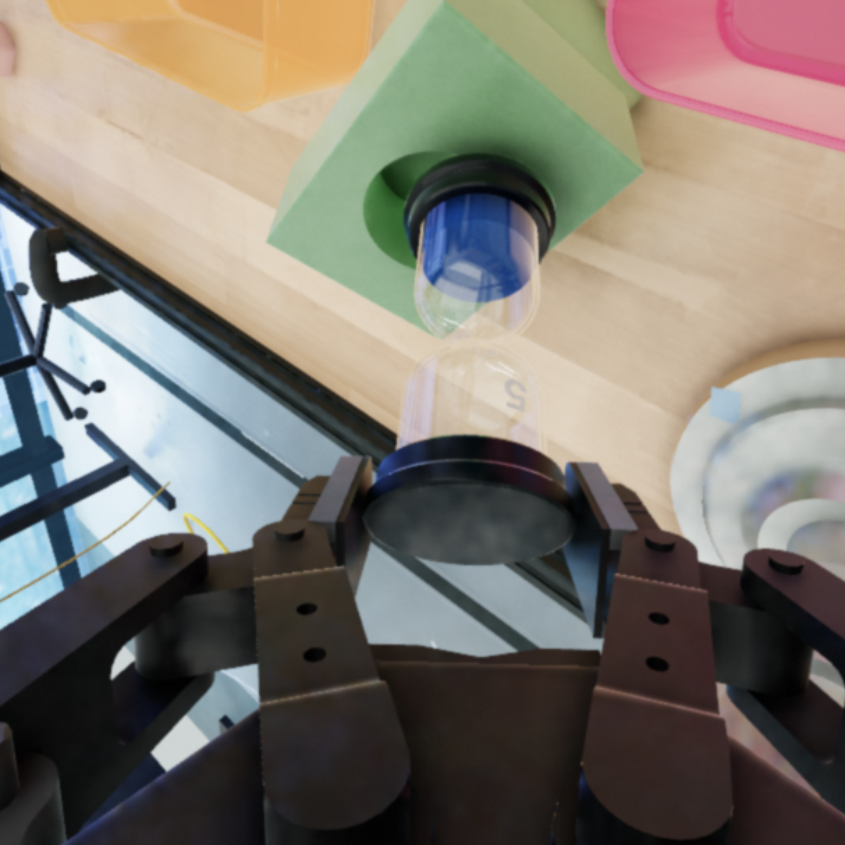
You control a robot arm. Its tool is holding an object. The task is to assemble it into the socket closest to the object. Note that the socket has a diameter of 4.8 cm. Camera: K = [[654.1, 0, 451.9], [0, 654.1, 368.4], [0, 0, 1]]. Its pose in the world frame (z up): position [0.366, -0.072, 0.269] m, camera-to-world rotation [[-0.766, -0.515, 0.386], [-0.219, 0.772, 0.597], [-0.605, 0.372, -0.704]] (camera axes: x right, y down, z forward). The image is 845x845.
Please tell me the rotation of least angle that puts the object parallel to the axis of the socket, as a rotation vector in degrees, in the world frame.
[3, 1, 2]
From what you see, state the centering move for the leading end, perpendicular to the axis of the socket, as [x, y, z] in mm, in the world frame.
[10.7, 10.2, 5.6]
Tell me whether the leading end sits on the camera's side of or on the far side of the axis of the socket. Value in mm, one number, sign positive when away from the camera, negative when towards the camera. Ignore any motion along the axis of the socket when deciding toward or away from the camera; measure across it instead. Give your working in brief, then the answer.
Leading end at x=479, y=215, socket at x=436, y=217
Gap along the axis ≈ 8.5 mm
Pushed straight in, it lands at x=480, y=198
Its miss has a component of 21.3 px towards the camera
Scale that way ≈ 2.59 px/mm
Offset = 21.3 / 2.59 = 8.2 mm
Answer: -8.2
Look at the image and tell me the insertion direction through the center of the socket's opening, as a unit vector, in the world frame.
[0.61, -0.22, -0.76]
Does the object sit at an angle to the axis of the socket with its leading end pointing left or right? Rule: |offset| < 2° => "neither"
neither
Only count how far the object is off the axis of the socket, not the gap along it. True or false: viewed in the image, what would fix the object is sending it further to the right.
False
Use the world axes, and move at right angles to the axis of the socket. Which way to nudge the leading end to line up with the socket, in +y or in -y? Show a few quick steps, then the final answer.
Move right ≈ -13.4 mm, along [-0.79, -0.17, -0.59]
Move away from the camera ≈ 8.2 mm, along [0.00, 0.96, -0.28]
y: -13.4 × -0.17 + 8.2 × 0.96 = 10.1 mm
Answer: +y
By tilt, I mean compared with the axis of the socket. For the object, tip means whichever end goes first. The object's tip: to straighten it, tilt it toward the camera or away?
Away, by 4°.
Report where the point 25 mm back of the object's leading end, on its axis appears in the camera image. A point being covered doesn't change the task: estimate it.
x=477, y=273
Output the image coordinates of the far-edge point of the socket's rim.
x=435, y=272
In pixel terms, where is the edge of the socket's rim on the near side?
x=439, y=151
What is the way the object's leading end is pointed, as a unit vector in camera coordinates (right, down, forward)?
[0.05, -0.81, 0.59]
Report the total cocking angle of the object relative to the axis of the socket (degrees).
4
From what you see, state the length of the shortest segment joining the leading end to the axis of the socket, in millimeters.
15.7
